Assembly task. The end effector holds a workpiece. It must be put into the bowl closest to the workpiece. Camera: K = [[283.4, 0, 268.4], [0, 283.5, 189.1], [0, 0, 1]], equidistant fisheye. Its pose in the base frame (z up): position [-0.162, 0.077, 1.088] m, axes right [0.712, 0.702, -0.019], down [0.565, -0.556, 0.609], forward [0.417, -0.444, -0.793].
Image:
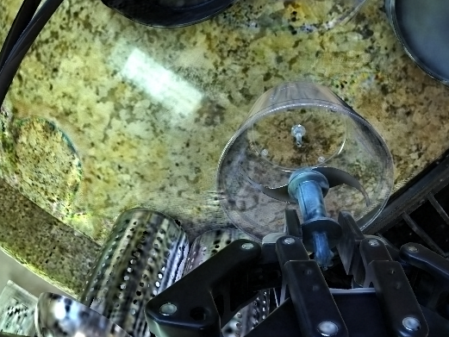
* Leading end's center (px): (307, 181)
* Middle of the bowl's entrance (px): (306, 189)
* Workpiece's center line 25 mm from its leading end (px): (310, 203)
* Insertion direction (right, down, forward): [0.02, -0.61, 0.79]
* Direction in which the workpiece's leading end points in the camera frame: [0.01, -0.60, 0.80]
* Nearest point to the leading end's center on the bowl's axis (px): (306, 191)
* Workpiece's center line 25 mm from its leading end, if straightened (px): (310, 203)
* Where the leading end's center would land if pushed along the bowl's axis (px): (306, 179)

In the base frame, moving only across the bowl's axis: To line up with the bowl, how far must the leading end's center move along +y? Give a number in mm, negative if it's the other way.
-6.6

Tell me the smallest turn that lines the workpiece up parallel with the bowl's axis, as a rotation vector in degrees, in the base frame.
[1, 0, 0]

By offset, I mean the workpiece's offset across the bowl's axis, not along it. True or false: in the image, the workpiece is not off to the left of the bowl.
True

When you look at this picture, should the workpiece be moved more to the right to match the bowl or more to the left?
left

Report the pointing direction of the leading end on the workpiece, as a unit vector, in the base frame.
[0.00, -0.01, -1.00]

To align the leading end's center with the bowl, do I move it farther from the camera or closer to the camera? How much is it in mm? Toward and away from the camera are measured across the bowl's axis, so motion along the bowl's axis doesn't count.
9.5 mm farther
